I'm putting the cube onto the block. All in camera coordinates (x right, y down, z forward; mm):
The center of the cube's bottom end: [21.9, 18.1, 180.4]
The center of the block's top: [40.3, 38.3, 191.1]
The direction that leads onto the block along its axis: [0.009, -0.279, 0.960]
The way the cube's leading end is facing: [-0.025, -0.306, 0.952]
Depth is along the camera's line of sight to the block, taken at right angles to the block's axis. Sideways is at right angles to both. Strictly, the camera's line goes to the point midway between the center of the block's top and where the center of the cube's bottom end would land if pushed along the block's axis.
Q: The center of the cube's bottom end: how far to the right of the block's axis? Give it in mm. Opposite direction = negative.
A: -9
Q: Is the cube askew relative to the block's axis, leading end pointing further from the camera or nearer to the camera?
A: nearer
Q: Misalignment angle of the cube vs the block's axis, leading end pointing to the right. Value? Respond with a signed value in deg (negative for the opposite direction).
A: -1
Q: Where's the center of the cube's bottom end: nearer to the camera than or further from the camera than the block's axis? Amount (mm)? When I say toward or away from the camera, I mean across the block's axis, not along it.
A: nearer, 27 mm
